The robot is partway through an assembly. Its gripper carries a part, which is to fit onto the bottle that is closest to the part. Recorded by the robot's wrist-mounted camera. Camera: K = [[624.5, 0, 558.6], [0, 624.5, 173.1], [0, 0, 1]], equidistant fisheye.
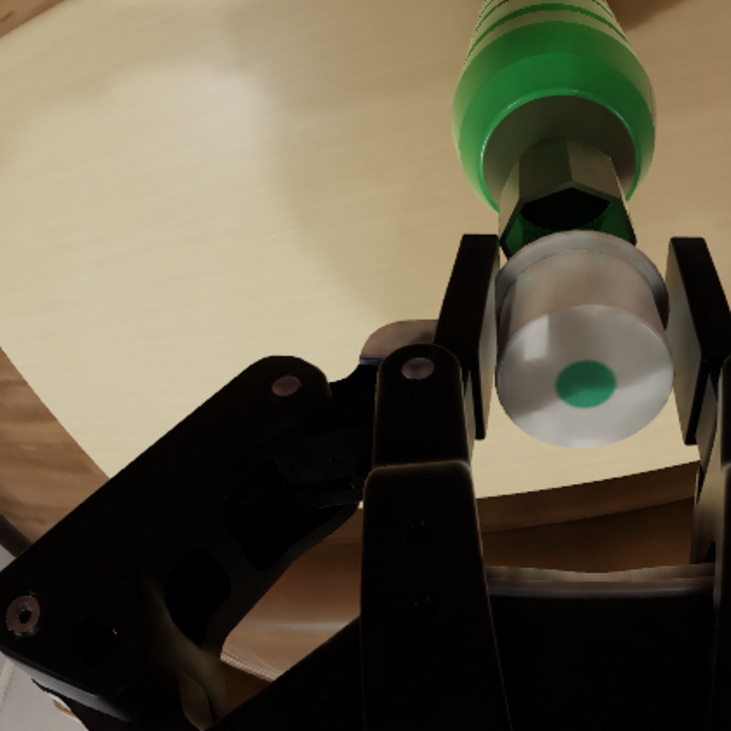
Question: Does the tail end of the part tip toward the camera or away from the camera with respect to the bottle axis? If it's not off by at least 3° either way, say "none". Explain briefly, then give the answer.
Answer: Leading end at (577, 312)
20 mm back along its center line: (585, 372)
If it were straight, that would be at (587, 387)
The difference has a component of 13.3 px toward the camera
At about 3.93 px/mm, that's 13.3 / 3.93 = 3.4 mm
Its tail end leans asin(3.4 / 20) = 10° that way, so its leading end points away from the camera
Answer: Toward
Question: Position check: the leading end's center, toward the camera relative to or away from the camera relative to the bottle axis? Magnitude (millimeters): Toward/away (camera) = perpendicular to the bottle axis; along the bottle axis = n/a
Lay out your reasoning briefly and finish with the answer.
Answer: Leading end at (577, 312), bottle at (568, 243)
Gap along the axis ≈ 14.6 mm
Pushed straight on, it lands at (572, 268)
Its miss has a component of 26.3 px away from the camera
Scale that way ≈ 3.82 px/mm
Offset = 26.3 / 3.82 = 6.9 mm
Answer: Away, 6.9 mm
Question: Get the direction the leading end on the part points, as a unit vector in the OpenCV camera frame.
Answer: [-0.04, -0.31, 0.95]
